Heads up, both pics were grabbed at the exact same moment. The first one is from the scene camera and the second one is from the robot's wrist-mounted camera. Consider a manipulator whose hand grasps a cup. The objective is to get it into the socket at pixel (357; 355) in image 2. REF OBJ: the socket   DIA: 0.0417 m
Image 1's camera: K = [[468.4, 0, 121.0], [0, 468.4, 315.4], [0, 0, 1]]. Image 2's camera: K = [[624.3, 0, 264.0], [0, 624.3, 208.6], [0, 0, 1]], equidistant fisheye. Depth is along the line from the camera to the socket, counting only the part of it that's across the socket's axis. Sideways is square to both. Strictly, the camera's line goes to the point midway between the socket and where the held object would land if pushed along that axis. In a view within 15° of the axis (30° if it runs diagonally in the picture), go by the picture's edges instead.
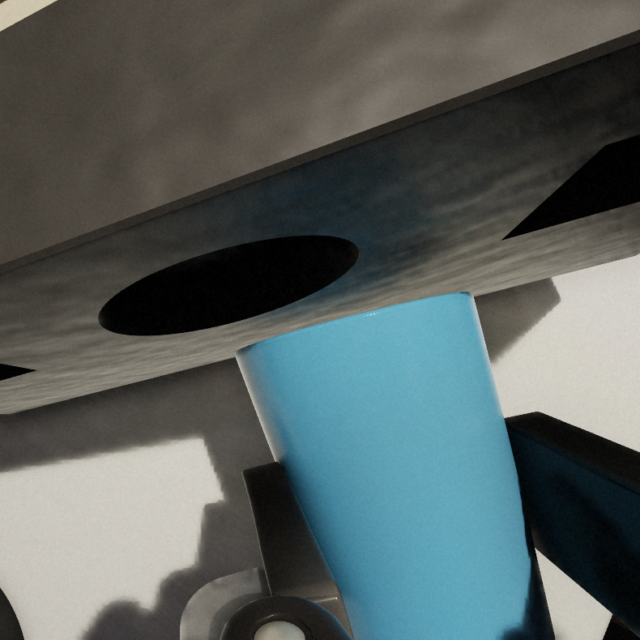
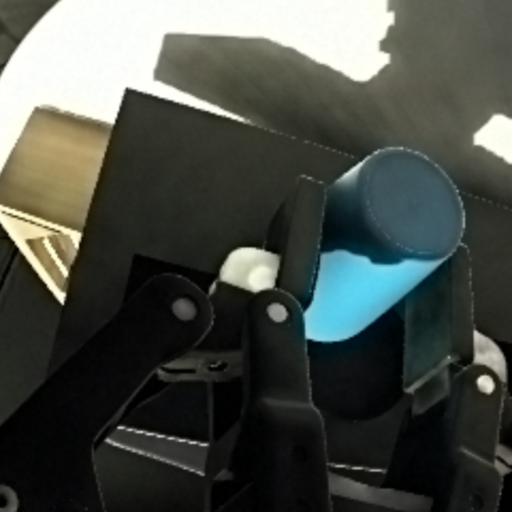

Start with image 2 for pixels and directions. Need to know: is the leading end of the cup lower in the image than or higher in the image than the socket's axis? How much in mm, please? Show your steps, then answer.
Leading end at (321, 276), socket at (357, 355)
Gap along the axis ≈ 6.3 mm
Pushed straight in, it lands at (313, 281)
Its miss has a component of 84.7 px toward the top of the picture
Scale that way ≈ 3.18 px/mm
Offset = 84.7 / 3.18 = 26.6 mm
Answer: 26.6 mm higher
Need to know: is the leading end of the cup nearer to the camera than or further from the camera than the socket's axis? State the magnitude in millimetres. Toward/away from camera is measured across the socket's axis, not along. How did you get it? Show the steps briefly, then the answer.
Image 2: leading end at (321, 276), socket at (357, 355)
Image 1: leading end at (341, 325), socket at (223, 296)
Let g be the gap along the axis, d the offset away from image 2's camera, and s the offset downward in image 2
s ≈ -26.6 mm
In image 2 it looks -4.4 mm out along the axis: 0.46 g + 0.88 d + 0.13 s = -4.4
In image 1 it looks 11.0 mm out along the axis: 0.96 g + 0.17 d - 0.22 s = 11.0
Solving: g = 6.1 mm, d = -4.3 mm
Answer: 4.3 mm nearer
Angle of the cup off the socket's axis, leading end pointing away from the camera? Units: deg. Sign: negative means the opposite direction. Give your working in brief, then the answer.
If it were straight, the cup would be seen about 27° from end-on
It's seen about 31° from end-on
Its rear end leans 31 - 27 = 4° further from the camera, so its leading end points nearer to the camera
Answer: -4
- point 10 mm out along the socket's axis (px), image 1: (239, 355)
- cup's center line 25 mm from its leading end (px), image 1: (384, 460)
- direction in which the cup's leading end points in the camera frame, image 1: [-0.22, -0.96, 0.19]
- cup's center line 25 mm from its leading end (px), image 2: (359, 246)
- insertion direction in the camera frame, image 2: [-0.31, 0.33, 0.89]
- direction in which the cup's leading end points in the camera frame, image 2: [-0.33, 0.42, 0.85]
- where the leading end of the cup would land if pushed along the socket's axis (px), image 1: (331, 294)
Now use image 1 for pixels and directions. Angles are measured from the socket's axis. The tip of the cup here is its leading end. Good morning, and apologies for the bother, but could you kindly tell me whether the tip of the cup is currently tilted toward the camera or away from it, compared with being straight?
Toward
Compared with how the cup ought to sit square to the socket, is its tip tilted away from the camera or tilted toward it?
Toward it
